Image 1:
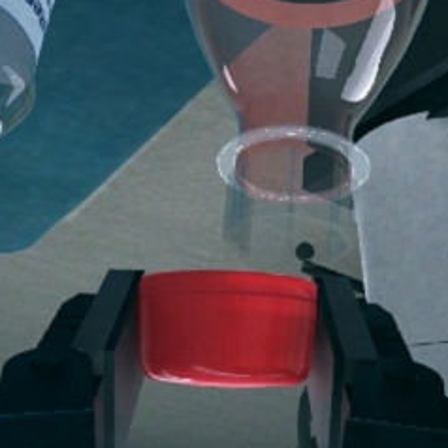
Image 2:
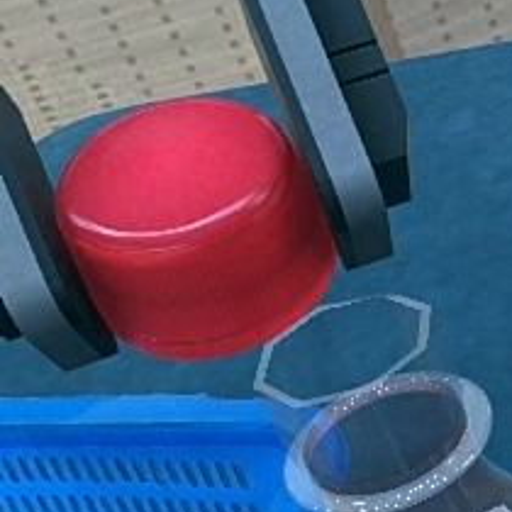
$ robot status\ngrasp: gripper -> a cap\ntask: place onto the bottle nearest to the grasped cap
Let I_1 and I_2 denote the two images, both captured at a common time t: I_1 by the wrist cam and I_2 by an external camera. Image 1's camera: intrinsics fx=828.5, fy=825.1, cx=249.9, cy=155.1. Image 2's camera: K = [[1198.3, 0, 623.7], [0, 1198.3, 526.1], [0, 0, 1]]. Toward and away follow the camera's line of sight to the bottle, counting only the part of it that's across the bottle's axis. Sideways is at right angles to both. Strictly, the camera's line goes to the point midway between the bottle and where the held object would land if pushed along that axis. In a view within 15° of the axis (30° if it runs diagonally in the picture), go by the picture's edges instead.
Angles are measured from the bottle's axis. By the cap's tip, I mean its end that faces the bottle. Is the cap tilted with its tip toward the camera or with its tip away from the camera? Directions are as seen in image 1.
It's tilted 15° with its tip toward the camera.
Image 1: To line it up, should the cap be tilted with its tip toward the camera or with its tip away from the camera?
Tilt it 15° with its tip away from the camera.
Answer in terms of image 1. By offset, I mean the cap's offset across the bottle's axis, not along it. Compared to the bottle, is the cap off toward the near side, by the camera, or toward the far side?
Toward the near side, 8.7 mm.
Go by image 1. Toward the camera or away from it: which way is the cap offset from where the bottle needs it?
Toward
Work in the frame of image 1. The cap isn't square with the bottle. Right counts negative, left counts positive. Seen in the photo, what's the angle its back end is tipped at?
-3°
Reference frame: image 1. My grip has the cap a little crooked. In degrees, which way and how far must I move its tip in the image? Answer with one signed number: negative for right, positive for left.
-3°
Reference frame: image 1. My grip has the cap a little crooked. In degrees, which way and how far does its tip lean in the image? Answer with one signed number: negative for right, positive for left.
3°
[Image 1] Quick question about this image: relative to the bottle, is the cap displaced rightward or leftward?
It's displaced leftward.
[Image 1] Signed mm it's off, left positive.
10.7 mm
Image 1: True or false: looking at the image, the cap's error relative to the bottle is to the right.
False
